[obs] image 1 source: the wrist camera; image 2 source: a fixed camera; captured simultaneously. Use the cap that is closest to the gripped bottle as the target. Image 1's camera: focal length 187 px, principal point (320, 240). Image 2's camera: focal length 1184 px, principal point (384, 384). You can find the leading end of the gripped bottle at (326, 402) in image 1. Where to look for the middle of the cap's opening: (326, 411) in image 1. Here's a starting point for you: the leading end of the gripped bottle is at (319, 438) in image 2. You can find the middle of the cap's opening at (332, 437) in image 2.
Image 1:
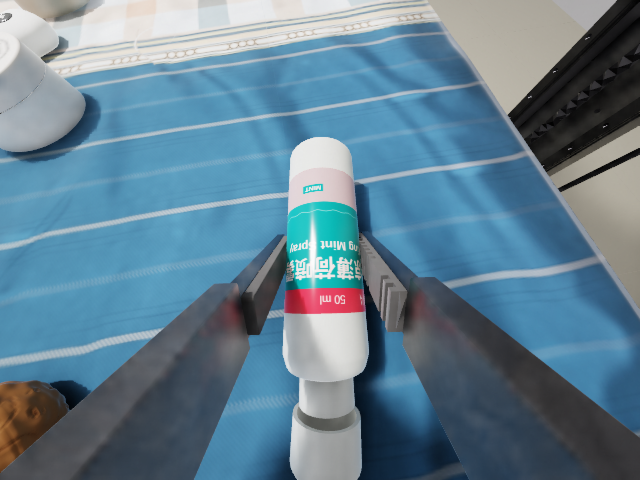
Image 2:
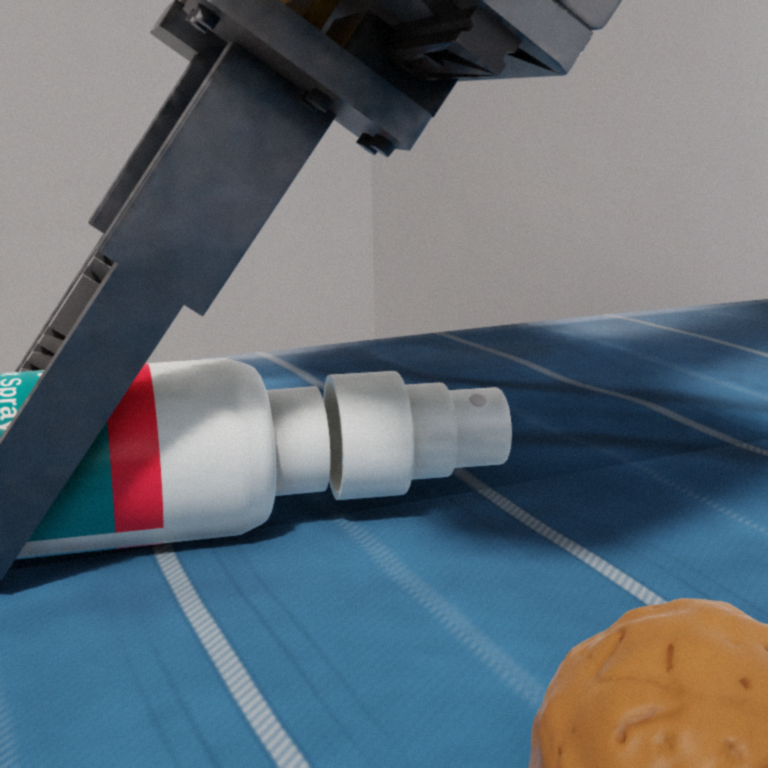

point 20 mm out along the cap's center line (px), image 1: (327, 349)
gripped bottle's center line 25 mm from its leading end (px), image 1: (325, 328)
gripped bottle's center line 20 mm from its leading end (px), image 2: (216, 447)
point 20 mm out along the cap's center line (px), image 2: (229, 444)
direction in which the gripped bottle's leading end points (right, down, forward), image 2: [0.97, -0.07, 0.24]
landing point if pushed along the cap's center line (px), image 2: (332, 437)
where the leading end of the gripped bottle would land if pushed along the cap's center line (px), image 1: (326, 411)
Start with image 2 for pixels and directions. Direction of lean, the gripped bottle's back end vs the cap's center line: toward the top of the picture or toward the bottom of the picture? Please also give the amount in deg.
down, 1°
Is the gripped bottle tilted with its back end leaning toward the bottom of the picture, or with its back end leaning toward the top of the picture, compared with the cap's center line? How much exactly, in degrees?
down, 1°
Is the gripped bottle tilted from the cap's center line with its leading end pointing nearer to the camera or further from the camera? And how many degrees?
further, 3°
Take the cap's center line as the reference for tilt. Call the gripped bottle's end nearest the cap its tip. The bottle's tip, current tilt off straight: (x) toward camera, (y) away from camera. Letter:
y
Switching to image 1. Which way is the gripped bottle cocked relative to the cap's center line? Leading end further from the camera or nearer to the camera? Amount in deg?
0°
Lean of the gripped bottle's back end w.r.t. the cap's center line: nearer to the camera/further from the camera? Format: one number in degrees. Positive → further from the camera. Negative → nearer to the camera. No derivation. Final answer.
0
